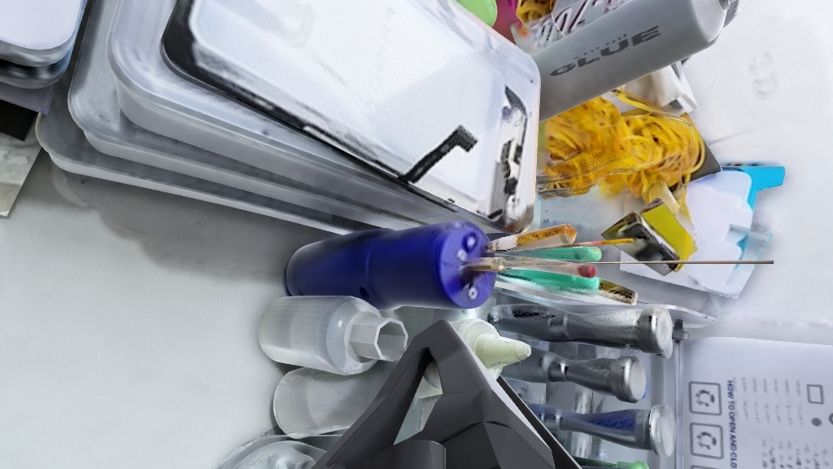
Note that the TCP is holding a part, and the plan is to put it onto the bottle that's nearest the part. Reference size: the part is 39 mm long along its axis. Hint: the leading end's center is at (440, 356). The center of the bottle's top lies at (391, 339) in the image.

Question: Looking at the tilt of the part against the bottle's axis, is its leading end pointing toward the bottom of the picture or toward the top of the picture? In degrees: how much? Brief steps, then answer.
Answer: Leading end at (440, 356)
30 mm back along its center line: (503, 349)
If it were straight, that would be at (505, 364)
The difference has a component of 14.6 px toward the top of the picture
At about 3.22 px/mm, that's 14.6 / 3.22 = 4.5 mm
Its rear end leans asin(4.5 / 30) = 9° that way, so its leading end points toward the bottom of the picture
Final answer: down, 9°
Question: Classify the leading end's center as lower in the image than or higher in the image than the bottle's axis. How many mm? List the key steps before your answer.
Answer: Leading end at (440, 356), bottle at (391, 339)
Gap along the axis ≈ 31.0 mm
Pushed straight on, it lands at (388, 349)
Its miss has a component of 10.1 px toward the bottom of the picture
Scale that way ≈ 2.47 px/mm
Offset = 10.1 / 2.47 = 4.1 mm
Final answer: lower, 4.1 mm
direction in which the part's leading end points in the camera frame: [-0.64, 0.25, 0.72]
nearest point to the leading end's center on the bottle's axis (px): (443, 345)
